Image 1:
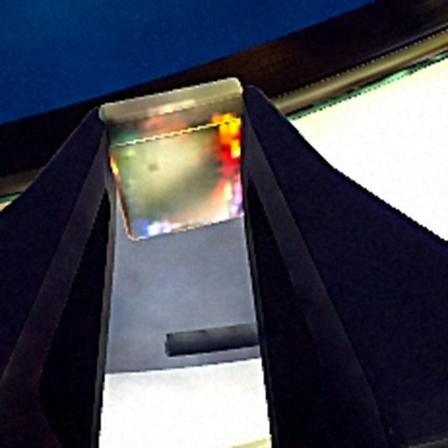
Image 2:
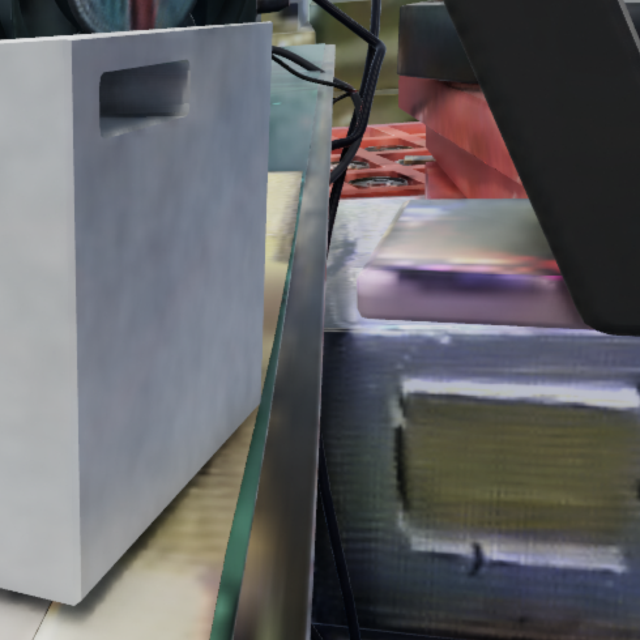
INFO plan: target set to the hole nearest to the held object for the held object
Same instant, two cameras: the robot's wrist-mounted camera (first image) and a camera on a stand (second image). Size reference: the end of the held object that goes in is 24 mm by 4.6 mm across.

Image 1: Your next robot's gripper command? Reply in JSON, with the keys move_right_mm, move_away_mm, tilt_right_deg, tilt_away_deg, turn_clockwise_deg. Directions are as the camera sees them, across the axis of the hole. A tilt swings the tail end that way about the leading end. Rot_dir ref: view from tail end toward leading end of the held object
{"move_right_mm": 5.0, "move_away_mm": -16.0, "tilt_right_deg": 0, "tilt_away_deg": 2, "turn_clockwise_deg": 8}

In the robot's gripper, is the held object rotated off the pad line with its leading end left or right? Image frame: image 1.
Right

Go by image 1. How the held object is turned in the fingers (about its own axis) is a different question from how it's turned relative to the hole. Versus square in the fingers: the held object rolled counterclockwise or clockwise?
Counterclockwise
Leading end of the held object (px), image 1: x=188, y=221
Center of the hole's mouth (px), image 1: x=227, y=338
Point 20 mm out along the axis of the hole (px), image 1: x=222, y=286
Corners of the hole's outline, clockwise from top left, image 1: x=163, y=333, x=287, y=316, x=292, y=339, x=165, y=357
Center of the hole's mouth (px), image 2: x=149, y=96
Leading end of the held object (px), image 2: x=379, y=254
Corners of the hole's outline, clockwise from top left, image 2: x=99, y=73, x=190, y=58, x=189, y=115, x=99, y=140
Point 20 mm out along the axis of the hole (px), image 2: x=364, y=88
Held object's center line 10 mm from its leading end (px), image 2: x=498, y=256
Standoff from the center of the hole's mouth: 2.13 cm
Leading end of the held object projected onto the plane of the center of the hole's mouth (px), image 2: x=165, y=245
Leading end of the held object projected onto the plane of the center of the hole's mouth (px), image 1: x=196, y=281

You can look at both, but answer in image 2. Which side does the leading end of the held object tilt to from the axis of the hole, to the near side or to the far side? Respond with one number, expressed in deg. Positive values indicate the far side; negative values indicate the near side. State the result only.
+0.4
